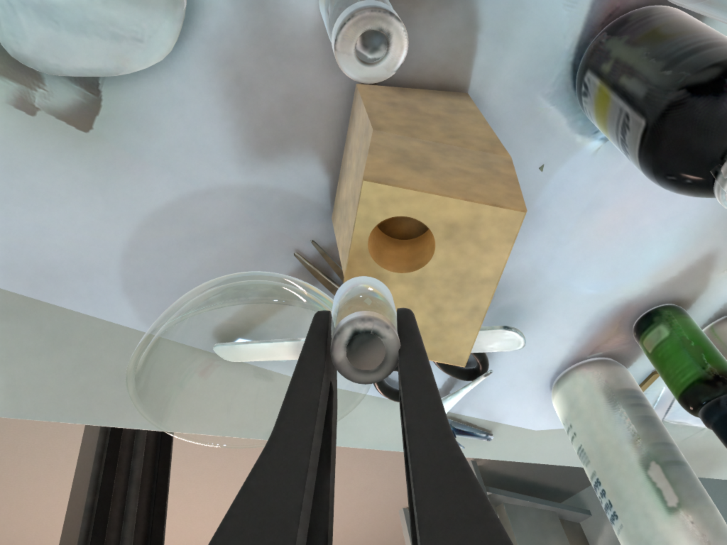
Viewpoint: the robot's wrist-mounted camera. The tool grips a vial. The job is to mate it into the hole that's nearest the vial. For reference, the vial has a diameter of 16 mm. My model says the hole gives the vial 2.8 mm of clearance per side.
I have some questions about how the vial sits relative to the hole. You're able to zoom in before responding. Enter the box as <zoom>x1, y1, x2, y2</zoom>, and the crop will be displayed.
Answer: <zoom>140, 90, 490, 440</zoom>
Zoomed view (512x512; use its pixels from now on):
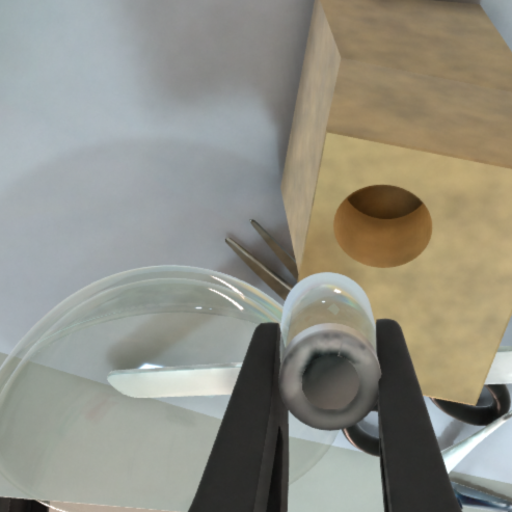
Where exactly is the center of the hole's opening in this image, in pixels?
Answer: [382, 227]
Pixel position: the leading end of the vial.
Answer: [327, 315]
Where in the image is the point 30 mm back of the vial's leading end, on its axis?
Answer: [329, 373]
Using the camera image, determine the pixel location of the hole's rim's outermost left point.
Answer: [333, 222]
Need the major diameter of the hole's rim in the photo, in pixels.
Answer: 99 px
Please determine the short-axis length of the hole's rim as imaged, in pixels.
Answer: 83 px
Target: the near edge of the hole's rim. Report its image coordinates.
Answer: [388, 184]
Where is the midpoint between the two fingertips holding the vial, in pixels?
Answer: [329, 335]
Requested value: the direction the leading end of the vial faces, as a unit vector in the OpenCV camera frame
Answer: [-0.01, -0.22, 0.98]
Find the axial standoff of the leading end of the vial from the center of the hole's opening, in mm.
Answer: 36.8 mm
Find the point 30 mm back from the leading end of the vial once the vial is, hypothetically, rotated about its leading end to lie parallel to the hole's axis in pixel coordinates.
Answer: [308, 442]
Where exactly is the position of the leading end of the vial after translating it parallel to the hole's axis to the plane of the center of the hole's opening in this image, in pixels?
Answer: [342, 208]
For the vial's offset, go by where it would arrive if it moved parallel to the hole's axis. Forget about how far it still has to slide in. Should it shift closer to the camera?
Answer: No
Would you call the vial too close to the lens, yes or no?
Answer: Yes
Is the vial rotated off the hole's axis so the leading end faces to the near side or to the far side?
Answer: far side
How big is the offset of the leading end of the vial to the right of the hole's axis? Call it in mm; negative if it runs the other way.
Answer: -9.0
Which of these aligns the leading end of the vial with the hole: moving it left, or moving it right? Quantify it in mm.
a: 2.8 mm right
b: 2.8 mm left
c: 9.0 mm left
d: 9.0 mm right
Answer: d
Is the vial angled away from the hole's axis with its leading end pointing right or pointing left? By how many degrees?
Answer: left, 4 degrees
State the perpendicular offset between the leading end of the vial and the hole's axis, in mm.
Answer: 9.8 mm
